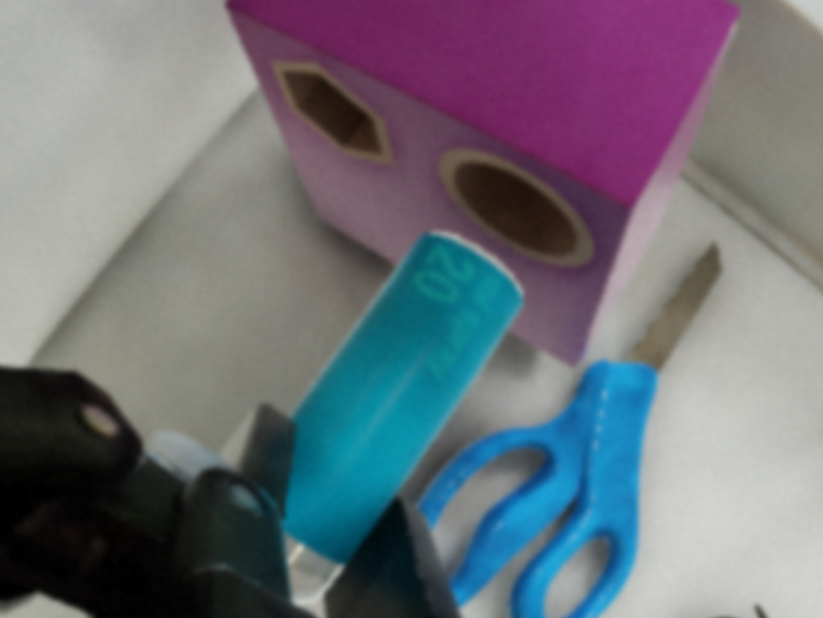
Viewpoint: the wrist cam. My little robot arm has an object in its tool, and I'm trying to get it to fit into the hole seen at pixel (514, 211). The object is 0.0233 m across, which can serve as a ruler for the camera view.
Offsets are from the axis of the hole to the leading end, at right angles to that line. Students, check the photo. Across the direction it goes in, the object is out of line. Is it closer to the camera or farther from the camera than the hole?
Farther

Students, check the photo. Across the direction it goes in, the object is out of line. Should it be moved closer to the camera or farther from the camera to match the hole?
Closer

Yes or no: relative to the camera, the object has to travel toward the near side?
Yes
